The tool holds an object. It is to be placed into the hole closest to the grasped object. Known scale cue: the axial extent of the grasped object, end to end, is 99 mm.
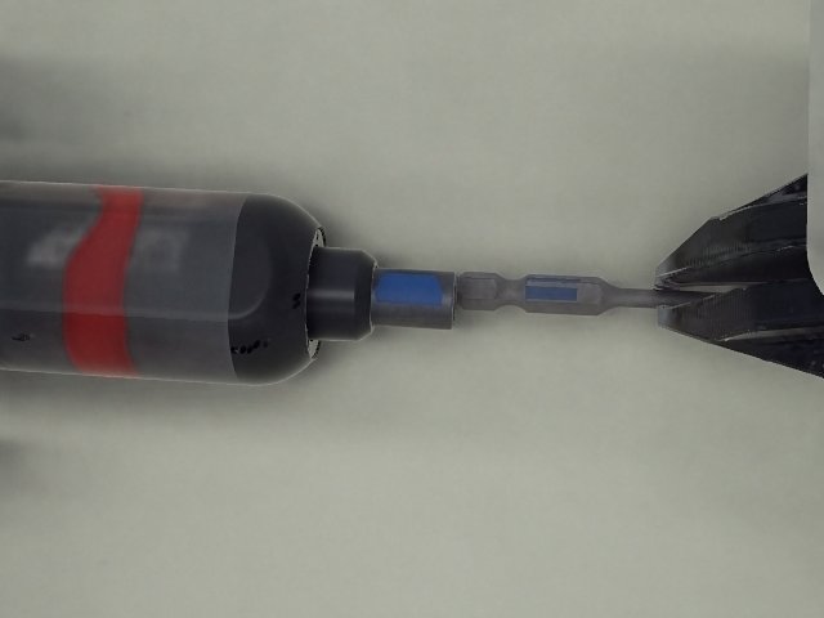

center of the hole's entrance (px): (454, 300)
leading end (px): (458, 290)
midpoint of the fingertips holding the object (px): (665, 299)
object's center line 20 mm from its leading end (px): (568, 295)
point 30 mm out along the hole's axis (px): (626, 310)
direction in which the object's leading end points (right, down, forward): [-0.99, -0.05, 0.13]
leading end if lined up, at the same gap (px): (456, 300)
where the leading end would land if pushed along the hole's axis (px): (456, 290)
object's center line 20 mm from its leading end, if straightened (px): (568, 296)

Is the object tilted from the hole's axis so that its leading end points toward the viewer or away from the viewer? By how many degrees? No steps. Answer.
away, 4°
